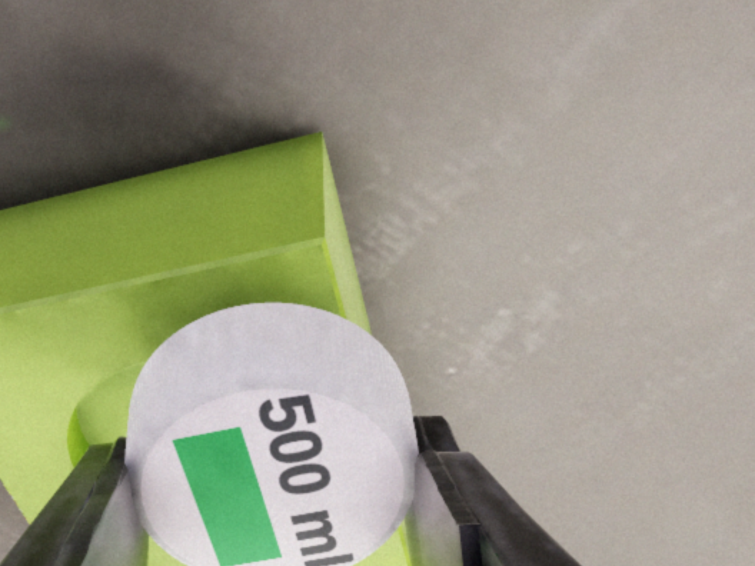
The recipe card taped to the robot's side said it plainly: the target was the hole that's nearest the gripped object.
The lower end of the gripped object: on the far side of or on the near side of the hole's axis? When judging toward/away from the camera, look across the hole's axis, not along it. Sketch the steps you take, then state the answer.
Leading end at (268,421), hole at (191,453)
Gap along the axis ≈ 14.0 mm
Pushed straight in, it lands at (272,346)
Its miss has a component of 113.7 px to the near side
Scale that way ≈ 5.46 px/mm
Offset = 113.7 / 5.46 = 20.8 mm
Final answer: near side
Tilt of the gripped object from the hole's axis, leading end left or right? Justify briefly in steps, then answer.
Leading end at (268,421)
10 mm back along its center line: (271,478)
If it were straight, that would be at (266,483)
The difference has a component of 4.4 px right
At about 9.13 px/mm, that's 4.4 / 9.13 = 0.5 mm
Its tail end leans asin(0.5 / 10) = 3° that way, so its leading end points left
Final answer: left
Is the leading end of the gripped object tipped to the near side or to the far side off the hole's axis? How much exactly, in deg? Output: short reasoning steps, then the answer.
If it were straight, the gripped object would be seen about 43° from end-on
It's seen about 39° from end-on
Its tail end leans 43 - 39 = 4° to the near side, so its leading end points to the far side
Final answer: far side, 4 deg
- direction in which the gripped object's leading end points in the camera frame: [0.01, -0.63, 0.78]
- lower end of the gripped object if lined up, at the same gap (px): (182,529)
